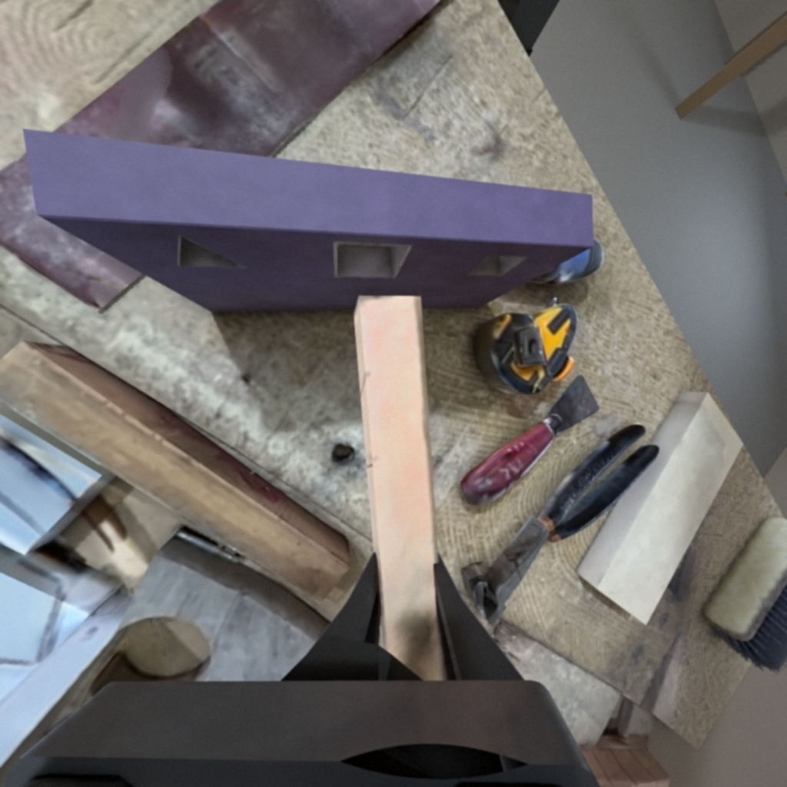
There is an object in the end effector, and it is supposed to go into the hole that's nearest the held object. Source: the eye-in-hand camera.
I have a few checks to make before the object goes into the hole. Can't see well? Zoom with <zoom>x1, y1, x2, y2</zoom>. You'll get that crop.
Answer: <zoom>170, 140, 570, 540</zoom>
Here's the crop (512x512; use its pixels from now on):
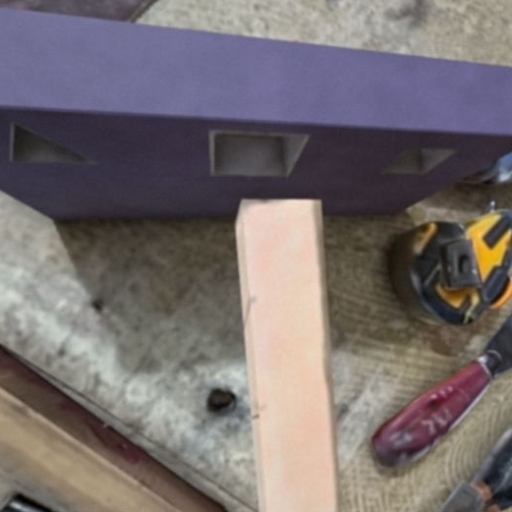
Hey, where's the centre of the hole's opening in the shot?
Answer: [255, 157]
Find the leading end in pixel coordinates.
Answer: [274, 212]
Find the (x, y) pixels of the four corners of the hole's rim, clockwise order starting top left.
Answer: [213, 132], [305, 136], [285, 175], [214, 174]
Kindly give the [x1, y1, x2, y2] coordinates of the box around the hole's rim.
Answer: [213, 132, 305, 175]
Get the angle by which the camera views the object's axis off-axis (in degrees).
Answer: 73.1 deg
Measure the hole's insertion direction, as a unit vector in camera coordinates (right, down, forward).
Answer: [-0.08, -1.00, -0.06]
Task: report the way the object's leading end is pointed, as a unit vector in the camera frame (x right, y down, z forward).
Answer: [-0.08, -1.00, -0.06]
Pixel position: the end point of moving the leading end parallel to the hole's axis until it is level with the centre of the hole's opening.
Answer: [268, 142]
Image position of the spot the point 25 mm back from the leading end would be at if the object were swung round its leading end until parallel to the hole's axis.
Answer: [279, 282]
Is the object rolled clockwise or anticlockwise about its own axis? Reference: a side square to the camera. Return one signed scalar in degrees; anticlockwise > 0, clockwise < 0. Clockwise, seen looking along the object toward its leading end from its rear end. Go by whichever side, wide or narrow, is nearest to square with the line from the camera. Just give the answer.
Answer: -13.0
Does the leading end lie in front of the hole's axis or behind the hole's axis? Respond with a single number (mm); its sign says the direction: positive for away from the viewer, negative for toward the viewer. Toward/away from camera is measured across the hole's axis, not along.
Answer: -10.1
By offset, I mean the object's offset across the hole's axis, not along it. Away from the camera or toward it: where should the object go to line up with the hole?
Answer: Away from it
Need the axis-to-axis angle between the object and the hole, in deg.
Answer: 0.3 deg
